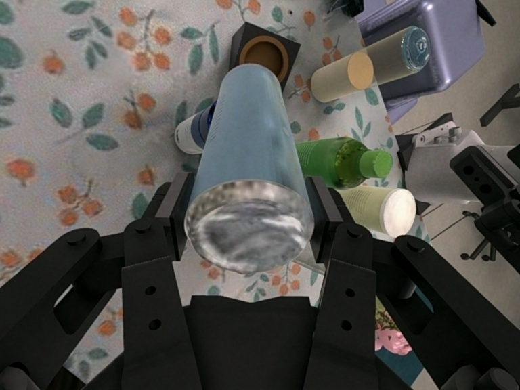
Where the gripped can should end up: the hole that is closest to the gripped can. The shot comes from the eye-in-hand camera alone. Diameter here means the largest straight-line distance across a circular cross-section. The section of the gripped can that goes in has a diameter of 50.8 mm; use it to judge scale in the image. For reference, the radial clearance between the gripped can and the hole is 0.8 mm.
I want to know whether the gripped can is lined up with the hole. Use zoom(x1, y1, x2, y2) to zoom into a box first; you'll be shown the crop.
zoom(100, 0, 400, 300)
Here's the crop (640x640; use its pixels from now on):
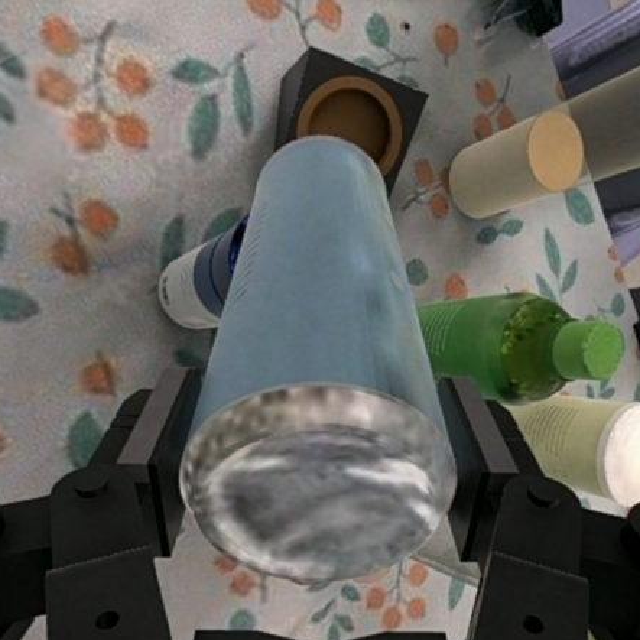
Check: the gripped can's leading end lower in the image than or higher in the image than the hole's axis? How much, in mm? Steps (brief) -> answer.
Leading end at (321, 205), hole at (349, 136)
Gap along the axis ≈ 155.4 mm
Pushed straight in, it lands at (318, 141)
Its miss has a component of 4.7 px down in the image
Scale that way ≈ 1.79 px/mm
Offset = 4.7 / 1.79 = 2.6 mm
Answer: lower, 2.6 mm
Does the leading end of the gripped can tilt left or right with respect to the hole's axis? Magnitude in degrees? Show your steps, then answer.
Leading end at (321, 205)
50 mm back along its center line: (321, 266)
If it were straight, that would be at (323, 244)
The difference has a component of 2.4 px left
At about 3.13 px/mm, that's 2.4 / 3.13 = 0.8 mm
Its tail end leans asin(0.8 / 50) = 1° that way, so its leading end points right
Answer: right, 1°
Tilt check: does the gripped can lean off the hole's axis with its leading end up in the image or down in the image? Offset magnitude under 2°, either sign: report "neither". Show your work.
Leading end at (321, 205)
50 mm back along its center line: (321, 266)
If it were straight, that would be at (323, 244)
The difference has a component of 22.6 px down in the image
At about 3.09 px/mm, that's 22.6 / 3.09 = 7.3 mm
Its tail end leans asin(7.3 / 50) = 8° that way, so its leading end points up in the image
Answer: up
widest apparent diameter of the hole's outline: 95 px
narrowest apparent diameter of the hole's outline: 85 px
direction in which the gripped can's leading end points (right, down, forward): [-0.02, -0.67, 0.74]
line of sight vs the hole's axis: 8°
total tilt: 8°
